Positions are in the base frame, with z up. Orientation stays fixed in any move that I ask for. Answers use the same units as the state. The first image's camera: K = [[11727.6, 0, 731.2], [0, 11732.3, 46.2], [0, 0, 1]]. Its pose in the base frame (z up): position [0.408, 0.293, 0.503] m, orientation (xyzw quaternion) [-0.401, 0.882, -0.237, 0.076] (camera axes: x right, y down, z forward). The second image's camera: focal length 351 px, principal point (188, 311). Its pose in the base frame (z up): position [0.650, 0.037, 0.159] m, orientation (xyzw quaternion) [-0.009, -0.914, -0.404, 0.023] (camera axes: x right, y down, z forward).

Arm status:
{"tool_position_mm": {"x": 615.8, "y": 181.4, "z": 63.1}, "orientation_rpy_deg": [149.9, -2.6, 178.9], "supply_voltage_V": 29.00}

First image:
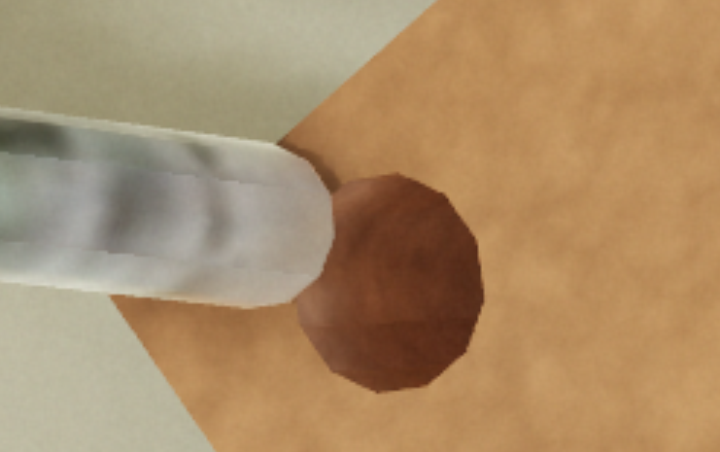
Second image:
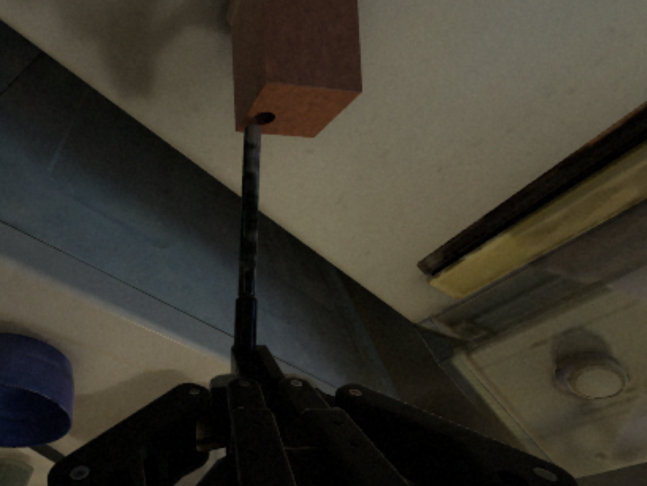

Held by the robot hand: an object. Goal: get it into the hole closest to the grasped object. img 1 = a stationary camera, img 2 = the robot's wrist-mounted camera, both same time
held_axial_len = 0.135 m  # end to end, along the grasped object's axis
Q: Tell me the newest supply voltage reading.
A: 29.00 V
